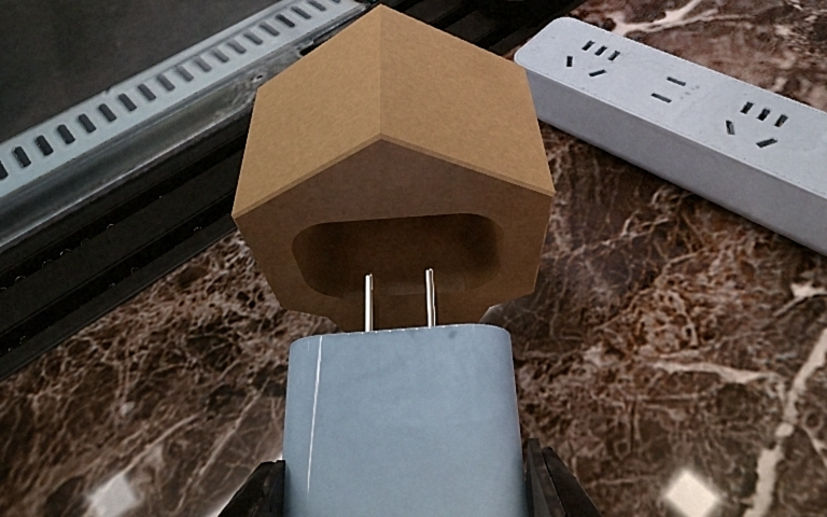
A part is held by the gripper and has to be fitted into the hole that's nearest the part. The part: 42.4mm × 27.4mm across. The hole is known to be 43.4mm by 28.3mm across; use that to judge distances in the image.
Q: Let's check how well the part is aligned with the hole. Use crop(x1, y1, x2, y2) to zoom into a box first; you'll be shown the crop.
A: crop(140, 77, 580, 517)
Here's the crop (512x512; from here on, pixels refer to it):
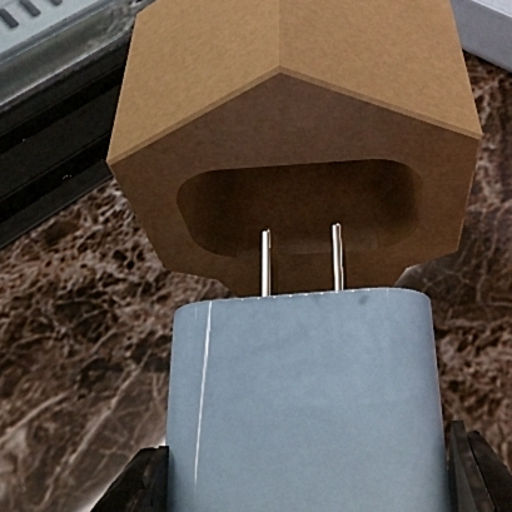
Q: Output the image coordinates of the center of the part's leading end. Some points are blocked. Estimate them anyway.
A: (304, 229)
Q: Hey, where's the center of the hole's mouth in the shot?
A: (302, 213)
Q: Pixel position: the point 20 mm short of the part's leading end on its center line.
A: (306, 339)
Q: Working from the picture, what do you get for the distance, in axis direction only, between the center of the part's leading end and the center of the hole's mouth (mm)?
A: 2.5
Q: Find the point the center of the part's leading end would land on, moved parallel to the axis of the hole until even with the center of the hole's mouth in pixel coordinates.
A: (303, 218)
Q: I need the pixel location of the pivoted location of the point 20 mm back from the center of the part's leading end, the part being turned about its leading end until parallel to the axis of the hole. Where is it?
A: (306, 331)
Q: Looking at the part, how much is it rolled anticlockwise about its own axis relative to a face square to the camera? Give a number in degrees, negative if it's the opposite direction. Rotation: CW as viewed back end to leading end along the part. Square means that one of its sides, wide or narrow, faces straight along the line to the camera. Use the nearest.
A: +11
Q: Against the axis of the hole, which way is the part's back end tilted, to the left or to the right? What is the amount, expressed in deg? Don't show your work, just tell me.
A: 0°
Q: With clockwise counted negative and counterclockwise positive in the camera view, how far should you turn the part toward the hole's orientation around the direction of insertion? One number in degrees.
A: -7°
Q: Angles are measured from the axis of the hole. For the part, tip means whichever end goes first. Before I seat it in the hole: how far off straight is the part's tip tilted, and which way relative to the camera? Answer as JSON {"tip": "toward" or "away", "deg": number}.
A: {"tip": "toward", "deg": 11}
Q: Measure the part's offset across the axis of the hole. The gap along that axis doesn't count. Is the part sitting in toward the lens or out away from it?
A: out
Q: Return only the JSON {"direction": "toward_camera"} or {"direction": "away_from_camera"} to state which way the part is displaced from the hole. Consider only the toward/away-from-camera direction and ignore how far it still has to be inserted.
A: {"direction": "away_from_camera"}
